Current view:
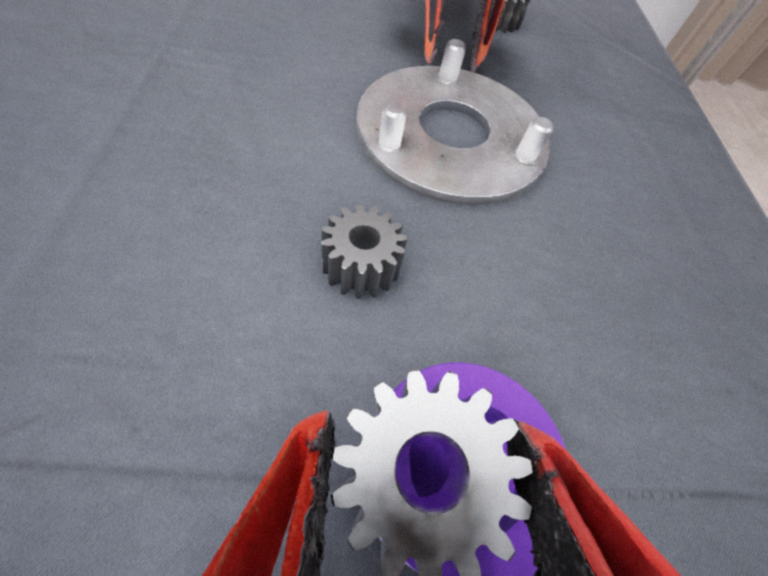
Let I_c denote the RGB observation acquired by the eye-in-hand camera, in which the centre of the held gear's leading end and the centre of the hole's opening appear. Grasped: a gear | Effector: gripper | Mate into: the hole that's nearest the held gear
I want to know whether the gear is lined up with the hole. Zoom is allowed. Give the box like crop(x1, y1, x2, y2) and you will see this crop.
crop(180, 116, 640, 576)
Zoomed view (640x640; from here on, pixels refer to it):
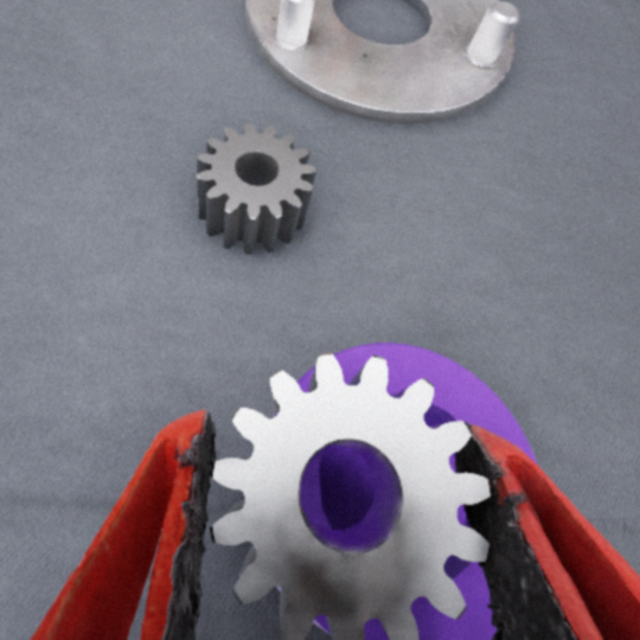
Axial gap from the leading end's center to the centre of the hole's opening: 26 mm
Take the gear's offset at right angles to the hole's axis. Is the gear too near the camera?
Yes
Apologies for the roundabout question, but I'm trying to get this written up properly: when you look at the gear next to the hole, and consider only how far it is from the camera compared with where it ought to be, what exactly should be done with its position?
Move it farther from the camera
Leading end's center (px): [335, 485]
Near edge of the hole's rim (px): [325, 516]
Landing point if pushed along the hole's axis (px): [312, 497]
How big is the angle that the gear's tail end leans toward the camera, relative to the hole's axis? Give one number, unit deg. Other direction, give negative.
9.3
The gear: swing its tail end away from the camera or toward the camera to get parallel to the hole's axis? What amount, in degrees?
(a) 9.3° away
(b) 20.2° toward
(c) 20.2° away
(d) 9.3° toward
a
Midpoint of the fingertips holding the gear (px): [339, 451]
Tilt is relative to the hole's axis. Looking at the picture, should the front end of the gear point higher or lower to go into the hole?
lower
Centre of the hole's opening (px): [406, 483]
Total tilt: 10.7°
